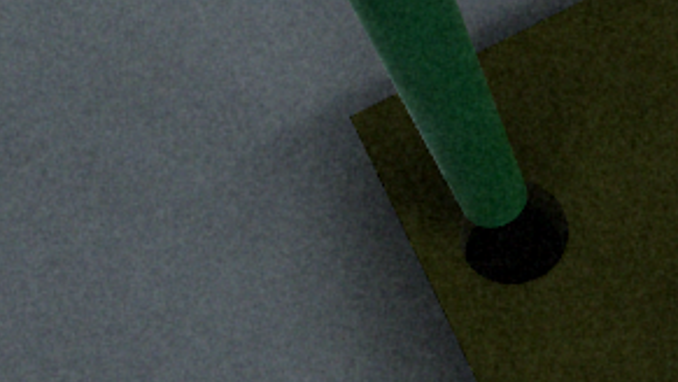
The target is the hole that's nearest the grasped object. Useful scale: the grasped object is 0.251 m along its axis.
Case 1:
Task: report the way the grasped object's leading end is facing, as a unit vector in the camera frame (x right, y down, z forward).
[0.34, 0.39, 0.86]
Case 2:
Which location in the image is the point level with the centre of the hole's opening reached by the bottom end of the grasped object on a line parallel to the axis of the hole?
[494, 205]
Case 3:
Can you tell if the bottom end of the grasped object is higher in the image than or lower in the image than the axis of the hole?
Higher
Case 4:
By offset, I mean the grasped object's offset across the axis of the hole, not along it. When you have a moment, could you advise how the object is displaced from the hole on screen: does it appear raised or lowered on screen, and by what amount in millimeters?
Raised, 3.5 mm
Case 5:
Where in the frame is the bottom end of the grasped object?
[493, 197]
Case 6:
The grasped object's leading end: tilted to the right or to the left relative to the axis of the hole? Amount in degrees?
8° right
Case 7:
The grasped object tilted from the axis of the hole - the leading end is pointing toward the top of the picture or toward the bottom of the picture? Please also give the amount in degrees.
13° down
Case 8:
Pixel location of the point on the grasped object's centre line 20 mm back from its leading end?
[460, 119]
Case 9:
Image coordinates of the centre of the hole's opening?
[512, 232]
